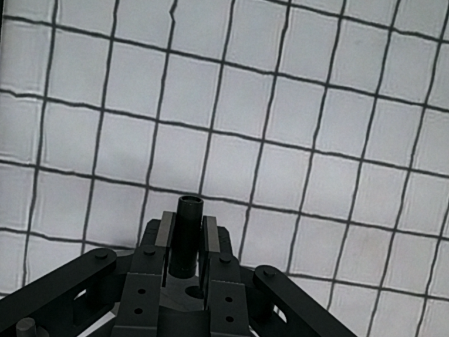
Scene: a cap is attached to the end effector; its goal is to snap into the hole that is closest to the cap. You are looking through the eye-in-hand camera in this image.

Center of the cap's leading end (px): (181, 271)
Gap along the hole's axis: 7 mm
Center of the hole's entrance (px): (200, 292)
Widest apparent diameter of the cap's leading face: 29 px
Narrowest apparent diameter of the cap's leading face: 15 px
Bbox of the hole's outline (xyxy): [184, 285, 217, 299]

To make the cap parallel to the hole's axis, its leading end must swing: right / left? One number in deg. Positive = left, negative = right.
0

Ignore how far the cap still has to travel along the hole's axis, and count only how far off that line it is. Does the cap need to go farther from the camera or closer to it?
Closer to the camera, by 8 mm.

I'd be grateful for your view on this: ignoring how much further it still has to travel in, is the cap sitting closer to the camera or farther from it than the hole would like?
farther
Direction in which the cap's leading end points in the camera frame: [-0.14, 0.94, 0.30]
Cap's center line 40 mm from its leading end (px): (190, 205)
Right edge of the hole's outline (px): (217, 294)
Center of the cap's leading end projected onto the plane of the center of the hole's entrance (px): (180, 284)
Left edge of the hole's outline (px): (184, 290)

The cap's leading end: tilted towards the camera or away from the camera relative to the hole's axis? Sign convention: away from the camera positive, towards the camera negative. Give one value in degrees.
10

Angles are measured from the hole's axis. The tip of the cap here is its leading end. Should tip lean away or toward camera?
toward
